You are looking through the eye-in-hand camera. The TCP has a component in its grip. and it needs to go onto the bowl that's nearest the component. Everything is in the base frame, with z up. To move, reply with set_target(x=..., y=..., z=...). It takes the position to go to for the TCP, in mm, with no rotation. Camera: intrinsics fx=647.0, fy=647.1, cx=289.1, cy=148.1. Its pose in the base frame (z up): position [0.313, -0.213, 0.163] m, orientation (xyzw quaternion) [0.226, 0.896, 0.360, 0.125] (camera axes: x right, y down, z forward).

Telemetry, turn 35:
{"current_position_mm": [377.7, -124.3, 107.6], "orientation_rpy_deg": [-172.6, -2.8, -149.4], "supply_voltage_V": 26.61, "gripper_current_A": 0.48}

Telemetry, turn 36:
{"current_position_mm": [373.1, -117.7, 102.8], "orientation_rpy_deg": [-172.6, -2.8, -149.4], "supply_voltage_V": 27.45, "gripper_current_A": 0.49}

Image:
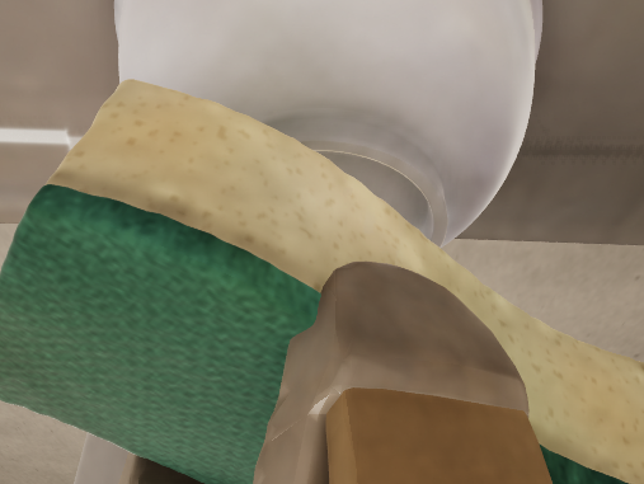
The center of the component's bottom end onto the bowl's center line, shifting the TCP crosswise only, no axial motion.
set_target(x=375.1, y=-114.0, z=102.8)
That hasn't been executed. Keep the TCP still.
set_target(x=373.1, y=-117.7, z=102.8)
